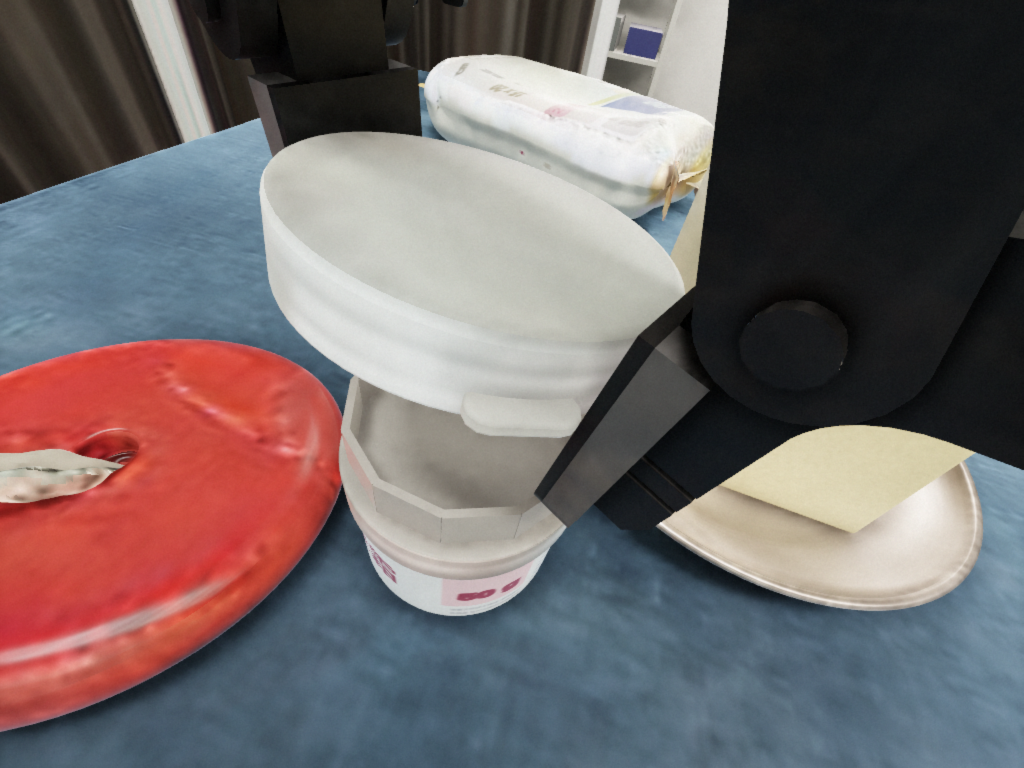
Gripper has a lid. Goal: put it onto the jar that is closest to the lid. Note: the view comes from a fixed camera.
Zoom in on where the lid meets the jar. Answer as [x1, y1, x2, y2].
[170, 120, 720, 670]
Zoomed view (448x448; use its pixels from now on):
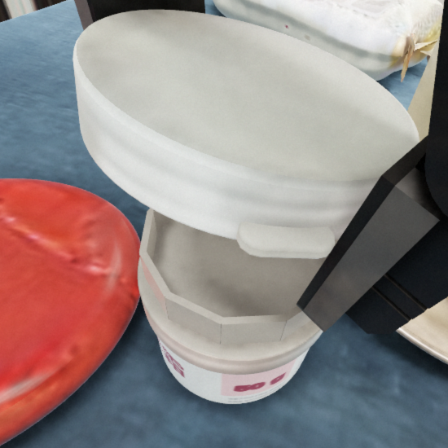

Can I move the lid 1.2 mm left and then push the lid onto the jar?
Not yet. That move goes the wrong way. Swing the lid's tail end 8° left and 3° closer to the camera, pivoting on its bottom. Shift the lid 1.2 mm right. Then slide it straight on.

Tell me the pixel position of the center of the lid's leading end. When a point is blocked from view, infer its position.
(250, 133)

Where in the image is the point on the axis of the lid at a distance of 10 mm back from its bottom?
(265, 79)

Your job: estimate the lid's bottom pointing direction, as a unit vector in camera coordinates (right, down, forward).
[-0.28, 0.71, 0.65]

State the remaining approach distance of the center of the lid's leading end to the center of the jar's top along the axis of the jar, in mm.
25.2 mm

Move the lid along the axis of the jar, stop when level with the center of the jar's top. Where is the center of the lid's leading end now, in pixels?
(241, 228)
